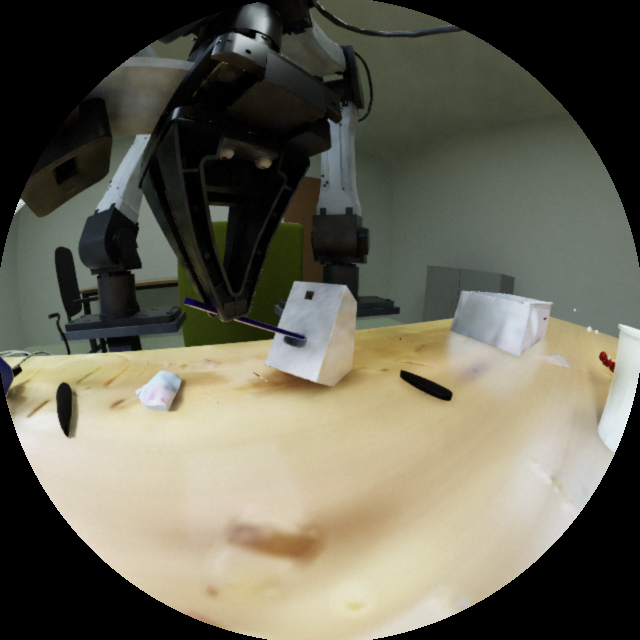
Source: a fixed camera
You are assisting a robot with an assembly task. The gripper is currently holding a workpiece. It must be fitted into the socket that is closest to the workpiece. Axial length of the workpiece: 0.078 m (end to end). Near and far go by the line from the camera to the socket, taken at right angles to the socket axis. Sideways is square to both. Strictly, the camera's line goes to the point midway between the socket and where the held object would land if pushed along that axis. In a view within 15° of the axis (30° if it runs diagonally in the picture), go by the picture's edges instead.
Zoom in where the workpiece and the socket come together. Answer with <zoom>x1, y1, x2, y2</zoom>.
<zoom>260, 280, 360, 380</zoom>
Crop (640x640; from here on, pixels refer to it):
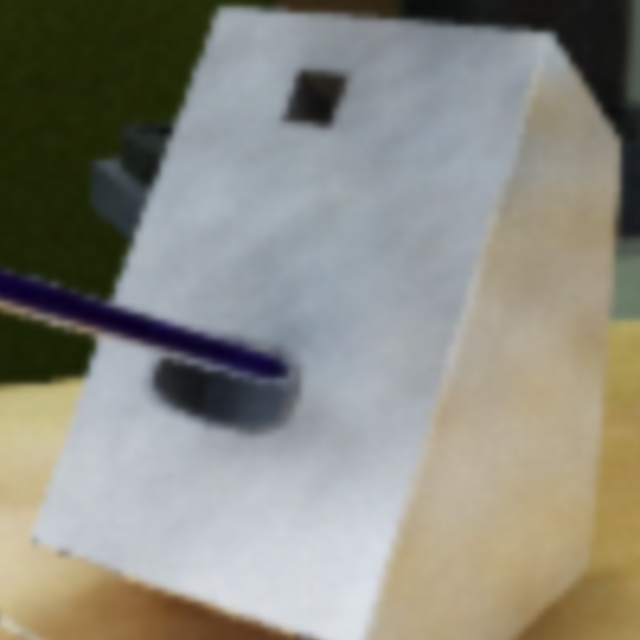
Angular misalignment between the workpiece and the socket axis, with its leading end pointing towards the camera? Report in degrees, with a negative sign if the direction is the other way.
6.9
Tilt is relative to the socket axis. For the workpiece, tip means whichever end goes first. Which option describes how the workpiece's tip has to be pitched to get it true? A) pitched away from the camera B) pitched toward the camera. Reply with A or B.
A
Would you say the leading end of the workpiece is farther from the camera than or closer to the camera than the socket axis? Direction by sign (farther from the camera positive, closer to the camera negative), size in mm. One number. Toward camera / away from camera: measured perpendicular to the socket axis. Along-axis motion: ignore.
-4.0
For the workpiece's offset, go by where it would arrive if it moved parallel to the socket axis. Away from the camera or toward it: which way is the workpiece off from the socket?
toward
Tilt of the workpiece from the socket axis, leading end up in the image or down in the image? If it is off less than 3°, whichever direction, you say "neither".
Up
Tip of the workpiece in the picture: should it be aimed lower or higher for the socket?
lower
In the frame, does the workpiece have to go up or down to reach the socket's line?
It has to go down in the frame.
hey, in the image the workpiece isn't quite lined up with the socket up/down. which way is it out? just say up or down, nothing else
up
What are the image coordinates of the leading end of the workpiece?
(262, 367)
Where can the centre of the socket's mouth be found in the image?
(220, 379)
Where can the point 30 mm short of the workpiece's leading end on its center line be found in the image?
(39, 300)
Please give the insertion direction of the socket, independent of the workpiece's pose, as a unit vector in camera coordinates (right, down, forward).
[0.41, 0.35, 0.84]
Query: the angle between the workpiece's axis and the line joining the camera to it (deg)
41.5°
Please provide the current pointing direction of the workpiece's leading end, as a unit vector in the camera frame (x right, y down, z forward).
[0.57, 0.25, 0.78]
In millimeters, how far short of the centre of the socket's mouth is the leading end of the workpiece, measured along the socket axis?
0.2 mm
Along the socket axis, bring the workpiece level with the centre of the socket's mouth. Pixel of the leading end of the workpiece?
(264, 368)
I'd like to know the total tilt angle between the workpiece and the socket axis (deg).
11.3°
